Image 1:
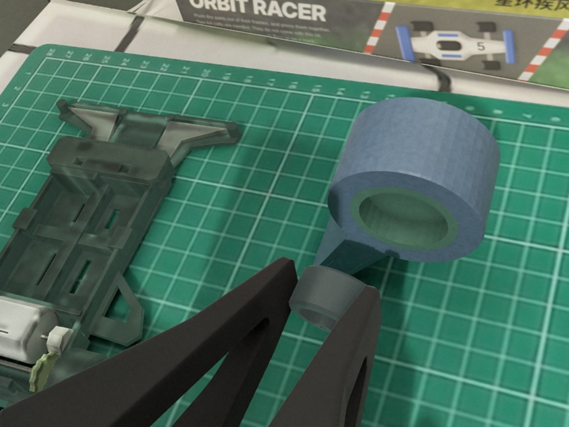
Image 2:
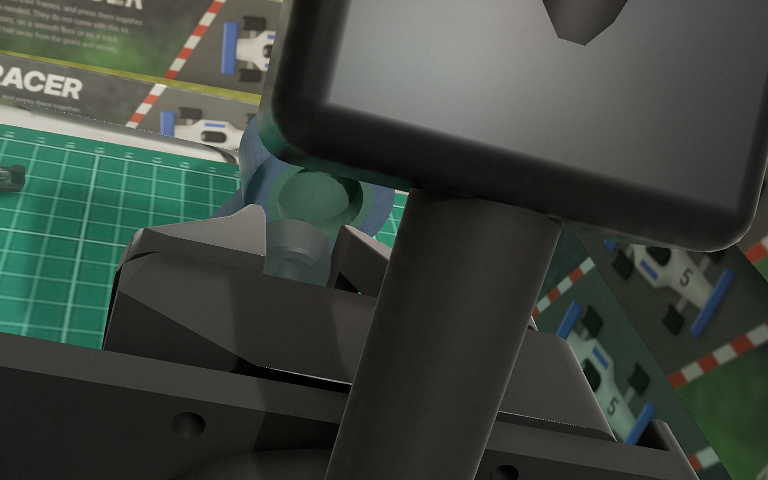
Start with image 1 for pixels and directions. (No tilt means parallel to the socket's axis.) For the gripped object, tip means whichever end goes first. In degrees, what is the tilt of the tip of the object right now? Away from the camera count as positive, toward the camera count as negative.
-10°

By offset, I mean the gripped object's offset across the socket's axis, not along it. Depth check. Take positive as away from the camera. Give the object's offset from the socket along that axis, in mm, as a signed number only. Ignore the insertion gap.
+4

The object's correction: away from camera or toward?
Toward the camera.

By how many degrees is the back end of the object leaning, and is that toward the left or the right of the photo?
6°, toward the left.

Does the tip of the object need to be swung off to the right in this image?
No.

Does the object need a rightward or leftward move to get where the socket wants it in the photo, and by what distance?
Rightward, 10 mm

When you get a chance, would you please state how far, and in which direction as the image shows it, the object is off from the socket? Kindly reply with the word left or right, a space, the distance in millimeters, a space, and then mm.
left 10 mm
